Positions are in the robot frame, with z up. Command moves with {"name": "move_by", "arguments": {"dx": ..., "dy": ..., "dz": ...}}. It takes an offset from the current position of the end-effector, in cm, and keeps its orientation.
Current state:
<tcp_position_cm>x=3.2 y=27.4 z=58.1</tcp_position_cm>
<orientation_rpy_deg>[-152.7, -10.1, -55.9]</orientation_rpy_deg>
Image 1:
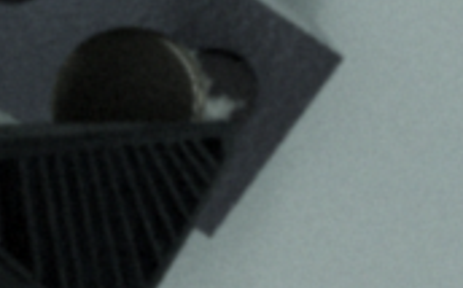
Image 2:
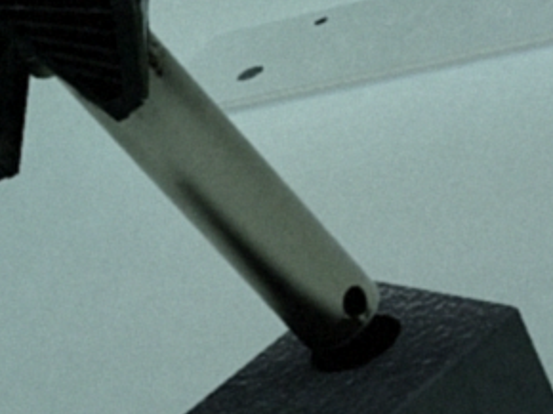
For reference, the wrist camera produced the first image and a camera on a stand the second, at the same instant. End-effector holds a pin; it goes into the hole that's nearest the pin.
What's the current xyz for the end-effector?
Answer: x=3.2 y=27.4 z=58.1

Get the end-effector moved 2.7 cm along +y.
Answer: {"name": "move_by", "arguments": {"dx": 0.0, "dy": 2.7, "dz": 0.0}}
